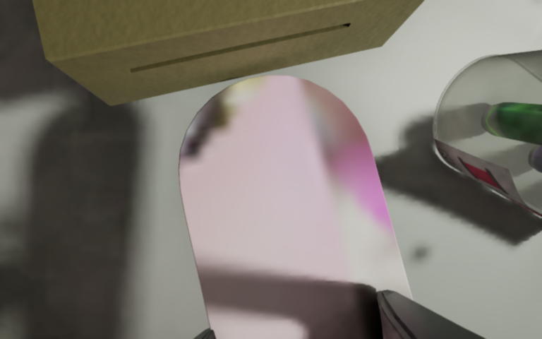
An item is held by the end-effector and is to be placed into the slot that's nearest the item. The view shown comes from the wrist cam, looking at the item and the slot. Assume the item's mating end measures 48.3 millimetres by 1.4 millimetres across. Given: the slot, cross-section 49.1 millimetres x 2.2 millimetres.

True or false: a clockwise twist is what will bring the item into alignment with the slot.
True
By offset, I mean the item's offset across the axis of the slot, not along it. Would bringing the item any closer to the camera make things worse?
No
